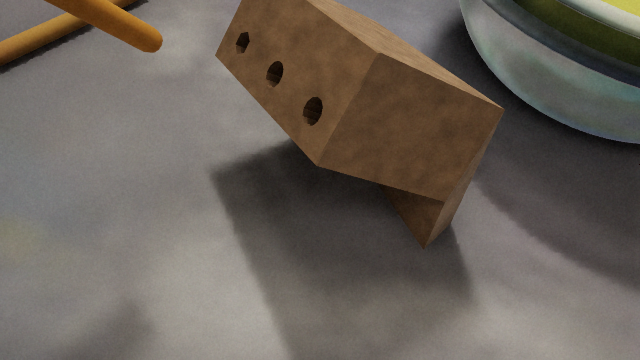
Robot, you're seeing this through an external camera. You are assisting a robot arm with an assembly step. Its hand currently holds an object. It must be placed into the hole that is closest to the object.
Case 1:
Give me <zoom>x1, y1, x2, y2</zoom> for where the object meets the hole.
<zoom>40, 0, 320, 280</zoom>
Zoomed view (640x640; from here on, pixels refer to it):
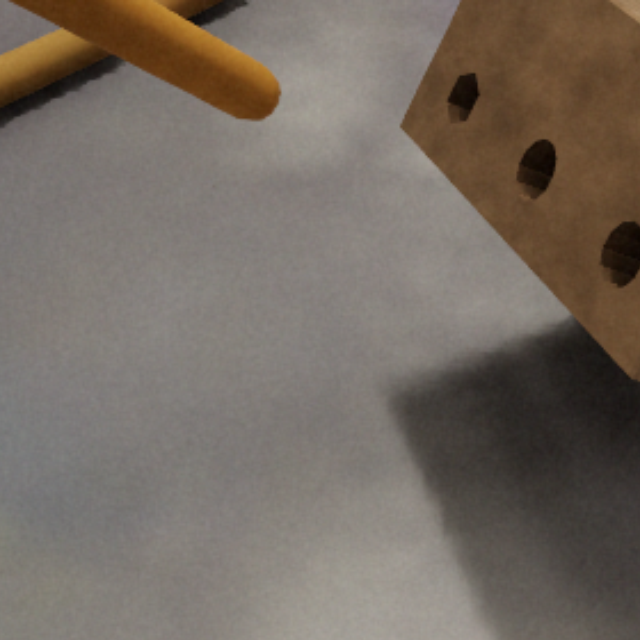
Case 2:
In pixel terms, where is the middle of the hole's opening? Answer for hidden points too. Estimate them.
[536, 170]
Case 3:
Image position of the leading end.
[263, 98]
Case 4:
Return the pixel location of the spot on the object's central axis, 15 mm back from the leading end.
[159, 41]
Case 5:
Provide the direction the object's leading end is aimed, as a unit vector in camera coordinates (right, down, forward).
[0.51, 0.23, 0.83]
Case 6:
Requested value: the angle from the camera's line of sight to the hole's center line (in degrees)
56
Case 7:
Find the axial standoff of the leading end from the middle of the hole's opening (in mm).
34.8
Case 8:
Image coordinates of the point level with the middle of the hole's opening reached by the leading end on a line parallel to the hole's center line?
[512, 188]
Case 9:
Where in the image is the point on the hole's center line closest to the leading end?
[285, 75]
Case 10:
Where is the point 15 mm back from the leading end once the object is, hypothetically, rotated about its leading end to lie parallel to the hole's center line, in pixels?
[134, 52]
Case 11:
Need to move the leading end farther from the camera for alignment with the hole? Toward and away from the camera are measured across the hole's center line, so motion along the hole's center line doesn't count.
no
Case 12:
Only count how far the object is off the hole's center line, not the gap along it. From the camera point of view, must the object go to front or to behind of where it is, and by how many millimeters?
To front, 3.5 mm
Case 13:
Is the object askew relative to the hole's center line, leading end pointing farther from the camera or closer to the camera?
farther
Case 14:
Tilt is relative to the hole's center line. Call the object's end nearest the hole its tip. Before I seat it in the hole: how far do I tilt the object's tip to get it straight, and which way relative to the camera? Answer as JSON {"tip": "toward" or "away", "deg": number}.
{"tip": "toward", "deg": 15}
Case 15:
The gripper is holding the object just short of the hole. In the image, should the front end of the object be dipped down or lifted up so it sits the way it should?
up
